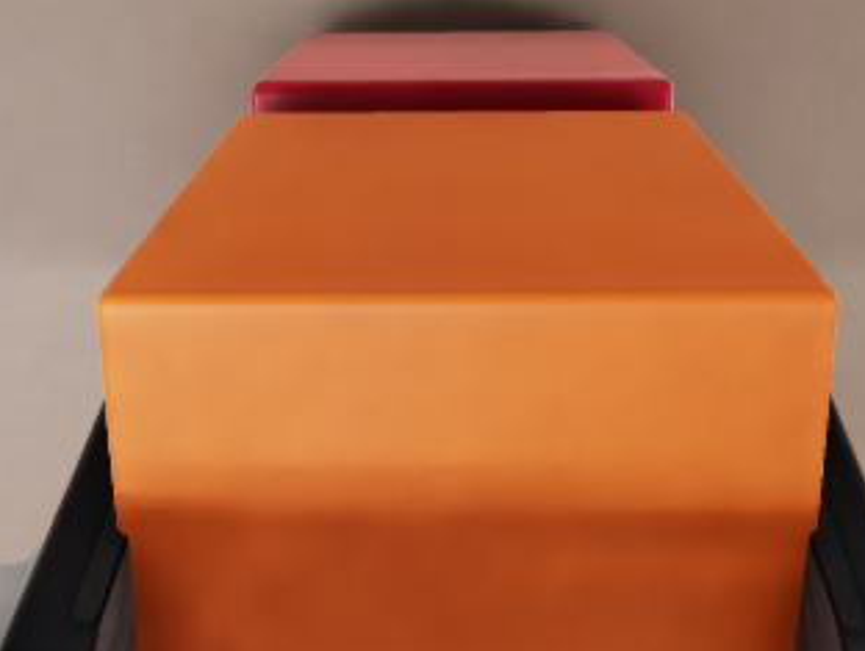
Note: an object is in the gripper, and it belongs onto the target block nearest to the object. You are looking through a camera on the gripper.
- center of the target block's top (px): x=463, y=283
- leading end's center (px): x=463, y=316
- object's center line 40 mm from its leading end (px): x=466, y=533
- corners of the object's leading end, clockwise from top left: x=238, y=110, x=687, y=109, x=666, y=501, x=261, y=503
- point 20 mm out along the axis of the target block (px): x=466, y=353
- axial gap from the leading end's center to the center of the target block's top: 3 mm
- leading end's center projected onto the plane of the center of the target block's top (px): x=462, y=307
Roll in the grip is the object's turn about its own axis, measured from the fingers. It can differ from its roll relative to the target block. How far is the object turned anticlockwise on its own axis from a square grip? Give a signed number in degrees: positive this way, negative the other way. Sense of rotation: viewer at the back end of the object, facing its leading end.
1.4
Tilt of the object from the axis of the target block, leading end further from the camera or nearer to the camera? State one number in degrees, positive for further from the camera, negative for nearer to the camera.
-3.3
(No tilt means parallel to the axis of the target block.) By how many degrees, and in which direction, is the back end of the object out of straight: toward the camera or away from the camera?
3.3°, away from the camera
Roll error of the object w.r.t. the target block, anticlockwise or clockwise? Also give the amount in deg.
clockwise, 0.1°
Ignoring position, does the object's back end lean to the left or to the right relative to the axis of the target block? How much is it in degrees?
left, 0.6°
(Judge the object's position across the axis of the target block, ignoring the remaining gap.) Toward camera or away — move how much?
3 mm toward the camera.
